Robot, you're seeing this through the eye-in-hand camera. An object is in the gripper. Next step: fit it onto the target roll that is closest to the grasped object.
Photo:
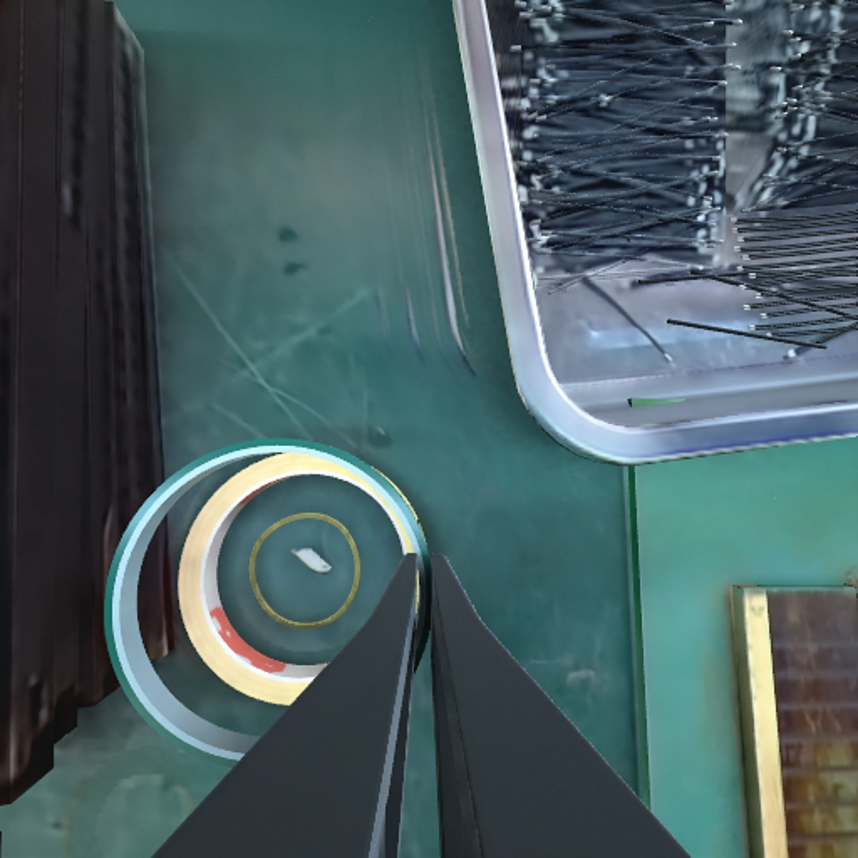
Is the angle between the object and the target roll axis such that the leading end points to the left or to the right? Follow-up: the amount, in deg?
0 degrees
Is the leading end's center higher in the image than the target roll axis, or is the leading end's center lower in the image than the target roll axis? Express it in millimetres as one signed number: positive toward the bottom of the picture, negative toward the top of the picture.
-5.6
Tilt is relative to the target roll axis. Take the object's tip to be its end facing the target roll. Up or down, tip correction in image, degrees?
Down 3°
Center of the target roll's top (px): (306, 573)
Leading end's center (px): (281, 590)
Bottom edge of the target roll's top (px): (301, 706)
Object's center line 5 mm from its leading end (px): (275, 596)
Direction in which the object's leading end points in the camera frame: [-0.07, 0.08, 0.99]
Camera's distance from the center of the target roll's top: 16.7 cm
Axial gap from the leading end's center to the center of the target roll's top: 44.3 mm
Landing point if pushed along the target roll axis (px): (315, 557)
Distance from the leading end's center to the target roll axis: 6.5 mm
